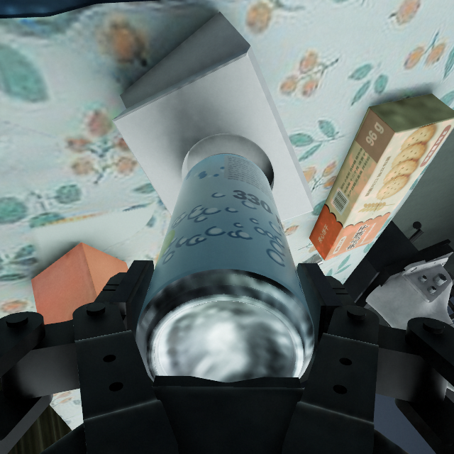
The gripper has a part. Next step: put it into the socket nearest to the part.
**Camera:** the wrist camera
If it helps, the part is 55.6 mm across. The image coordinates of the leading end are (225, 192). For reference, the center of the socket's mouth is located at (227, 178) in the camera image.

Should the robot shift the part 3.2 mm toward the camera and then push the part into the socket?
No. Tilt the part's back end 5 degrees left and 9 degrees away from the camera, pivoting on its leading end. Then make that move, and slide it straight in.
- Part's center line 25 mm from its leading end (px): (225, 207)
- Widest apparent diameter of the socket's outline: 93 px
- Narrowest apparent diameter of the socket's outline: 84 px
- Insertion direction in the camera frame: [0.13, -0.53, 0.84]
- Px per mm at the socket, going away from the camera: 1.4
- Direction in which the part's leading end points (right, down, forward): [0.00, -0.42, 0.91]
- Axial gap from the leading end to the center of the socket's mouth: 13.1 mm
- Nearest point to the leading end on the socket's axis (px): (224, 187)
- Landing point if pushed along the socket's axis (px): (228, 183)
